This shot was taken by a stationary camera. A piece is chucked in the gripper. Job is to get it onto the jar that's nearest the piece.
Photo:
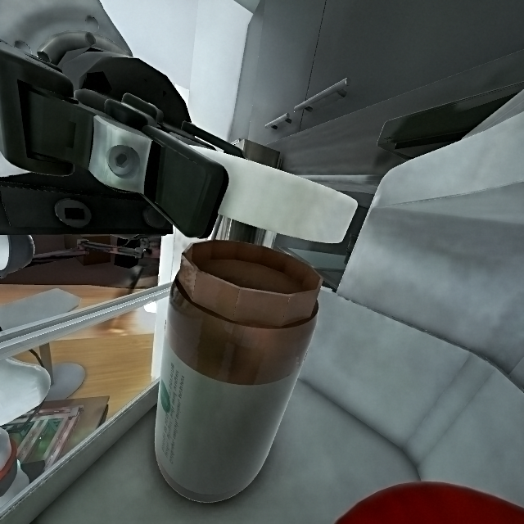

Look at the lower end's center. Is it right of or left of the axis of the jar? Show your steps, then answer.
Lower end at x=261, y=212, jar at x=255, y=260
Gap along the axis ≈ 22.7 mm
Pushed straight on, it lands at x=251, y=258
Its miss has a component of 4.7 px left
Scale that way ≈ 2.04 px/mm
Offset = 4.7 / 2.04 = 2.3 mm
Final answer: Left
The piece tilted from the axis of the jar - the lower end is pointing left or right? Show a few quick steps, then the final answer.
Lower end at x=261, y=212
10 mm back along its center line: x=268, y=190
If it were straight, that would be at x=267, y=189
The difference has a component of 1.3 px right
At about 2.27 px/mm, that's 1.3 / 2.27 = 0.6 mm
Its upper end leans asin(0.6 / 10) = 3° that way, so its lower end points left
Final answer: Left
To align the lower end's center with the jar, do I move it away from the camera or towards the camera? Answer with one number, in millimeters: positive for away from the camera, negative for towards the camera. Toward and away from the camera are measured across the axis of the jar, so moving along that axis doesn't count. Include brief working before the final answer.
Lower end at x=261, y=212, jar at x=255, y=260
Gap along the axis ≈ 22.7 mm
Pushed straight on, it lands at x=251, y=258
Its miss has a component of 0.8 px away from the camera
Scale that way ≈ 0.62 px/mm
Offset = 0.8 / 0.62 = 1.3 mm
Final answer: -1.3
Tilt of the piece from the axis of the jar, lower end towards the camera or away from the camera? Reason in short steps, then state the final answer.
If it were straight, the piece would be seen about 86° from end-on
It's seen about 83° from end-on
Its upper end leans 86 - 83 = 3° towards the camera, so its lower end points away from the camera
Final answer: Away
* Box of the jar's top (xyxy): [183, 239, 322, 295]
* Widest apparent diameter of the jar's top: 142 px
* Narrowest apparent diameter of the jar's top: 47 px
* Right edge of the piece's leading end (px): x=337, y=235
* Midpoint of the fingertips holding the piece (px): x=293, y=223
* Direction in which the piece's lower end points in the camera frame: [-0.29, 0.89, 0.35]
